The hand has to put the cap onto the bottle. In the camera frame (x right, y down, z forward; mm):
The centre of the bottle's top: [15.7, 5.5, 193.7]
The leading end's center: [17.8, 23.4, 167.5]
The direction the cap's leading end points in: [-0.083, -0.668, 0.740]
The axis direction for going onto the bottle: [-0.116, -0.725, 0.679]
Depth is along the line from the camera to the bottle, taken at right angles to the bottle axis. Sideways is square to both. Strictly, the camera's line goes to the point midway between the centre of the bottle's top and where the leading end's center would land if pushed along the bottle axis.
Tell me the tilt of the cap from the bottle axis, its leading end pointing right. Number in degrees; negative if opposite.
0.9

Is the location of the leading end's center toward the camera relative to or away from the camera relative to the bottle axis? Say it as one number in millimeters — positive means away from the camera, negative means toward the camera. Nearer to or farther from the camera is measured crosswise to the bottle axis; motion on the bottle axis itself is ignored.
-7.1

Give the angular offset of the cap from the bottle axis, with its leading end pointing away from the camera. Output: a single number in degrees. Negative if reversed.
5.1
